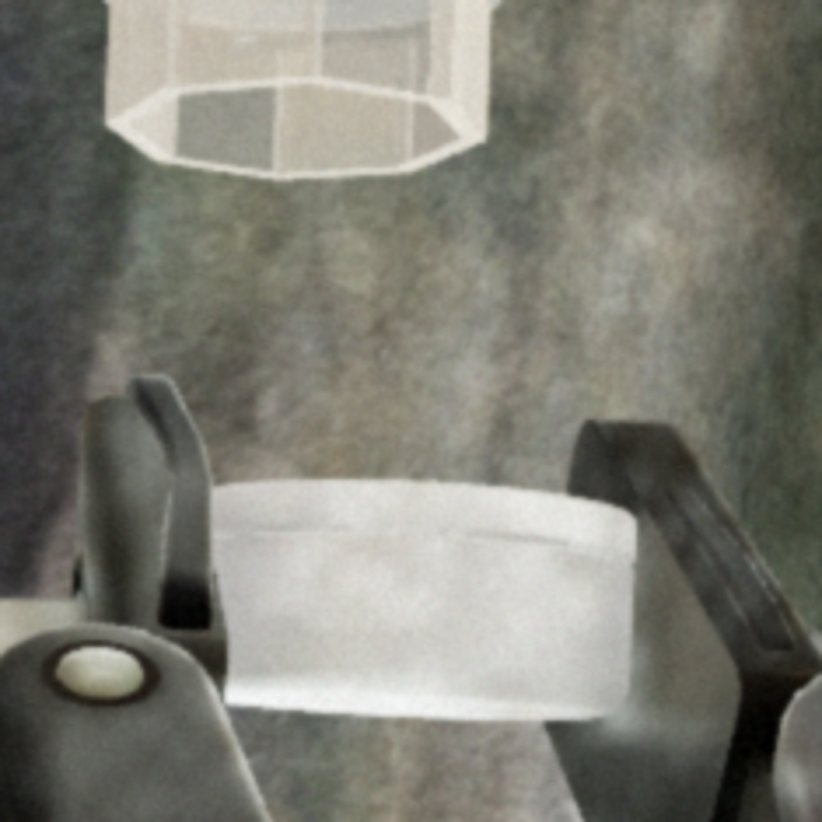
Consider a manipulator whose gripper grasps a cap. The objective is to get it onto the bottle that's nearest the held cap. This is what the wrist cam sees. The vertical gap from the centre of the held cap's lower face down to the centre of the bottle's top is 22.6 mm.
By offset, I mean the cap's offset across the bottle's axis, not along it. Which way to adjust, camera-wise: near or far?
Near.
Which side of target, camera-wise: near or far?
Far.
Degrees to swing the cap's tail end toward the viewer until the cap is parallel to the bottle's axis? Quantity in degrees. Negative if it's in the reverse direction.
0
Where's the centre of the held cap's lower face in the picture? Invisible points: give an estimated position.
[401, 511]
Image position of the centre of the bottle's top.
[296, 132]
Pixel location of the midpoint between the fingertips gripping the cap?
[361, 539]
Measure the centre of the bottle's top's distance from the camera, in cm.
15.9 cm
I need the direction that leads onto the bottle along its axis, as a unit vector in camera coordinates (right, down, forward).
[0.04, -0.99, 0.09]
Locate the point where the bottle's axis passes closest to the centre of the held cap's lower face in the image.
[283, 496]
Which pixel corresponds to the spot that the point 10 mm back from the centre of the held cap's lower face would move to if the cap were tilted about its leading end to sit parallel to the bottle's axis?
[396, 671]
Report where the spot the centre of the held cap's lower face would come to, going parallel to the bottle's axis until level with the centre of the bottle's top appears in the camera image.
[413, 157]
